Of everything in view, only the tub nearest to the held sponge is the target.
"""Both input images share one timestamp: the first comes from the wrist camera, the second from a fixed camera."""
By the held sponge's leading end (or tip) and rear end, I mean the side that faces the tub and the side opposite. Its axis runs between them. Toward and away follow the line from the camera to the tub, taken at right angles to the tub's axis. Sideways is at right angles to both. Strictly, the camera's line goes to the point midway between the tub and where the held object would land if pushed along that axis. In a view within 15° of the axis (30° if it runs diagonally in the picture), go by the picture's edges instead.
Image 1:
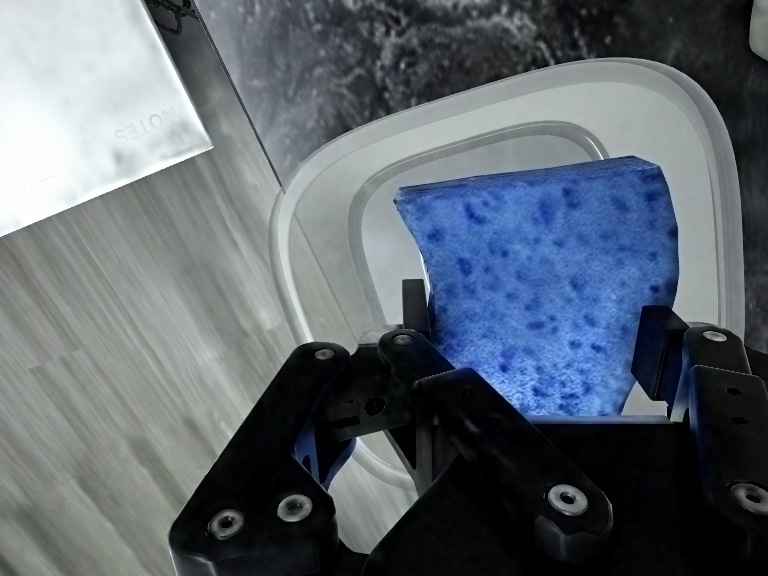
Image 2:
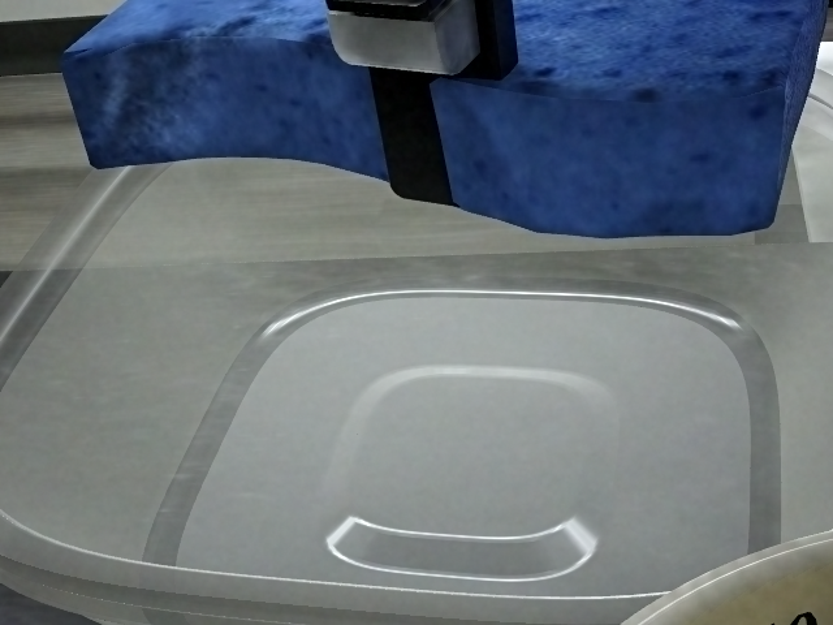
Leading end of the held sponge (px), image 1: [516, 339]
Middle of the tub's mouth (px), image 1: [507, 314]
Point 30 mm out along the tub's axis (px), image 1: [521, 351]
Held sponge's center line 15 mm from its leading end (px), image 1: [524, 363]
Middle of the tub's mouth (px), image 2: [445, 260]
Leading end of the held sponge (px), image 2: [469, 98]
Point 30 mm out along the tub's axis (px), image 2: [427, 125]
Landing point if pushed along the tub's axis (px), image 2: [486, 258]
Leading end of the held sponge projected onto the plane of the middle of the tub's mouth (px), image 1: [500, 297]

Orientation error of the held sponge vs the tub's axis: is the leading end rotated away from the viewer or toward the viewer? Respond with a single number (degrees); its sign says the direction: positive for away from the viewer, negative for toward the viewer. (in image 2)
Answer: -0.6

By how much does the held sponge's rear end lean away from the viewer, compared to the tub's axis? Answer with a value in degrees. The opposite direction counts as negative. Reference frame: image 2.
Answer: 0.6

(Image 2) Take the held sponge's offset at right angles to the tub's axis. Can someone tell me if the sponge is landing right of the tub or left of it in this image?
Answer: It's landing right of it.

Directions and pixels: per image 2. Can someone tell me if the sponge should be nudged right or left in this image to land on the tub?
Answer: It should be nudged left.

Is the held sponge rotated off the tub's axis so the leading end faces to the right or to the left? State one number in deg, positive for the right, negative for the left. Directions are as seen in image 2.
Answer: 0.5
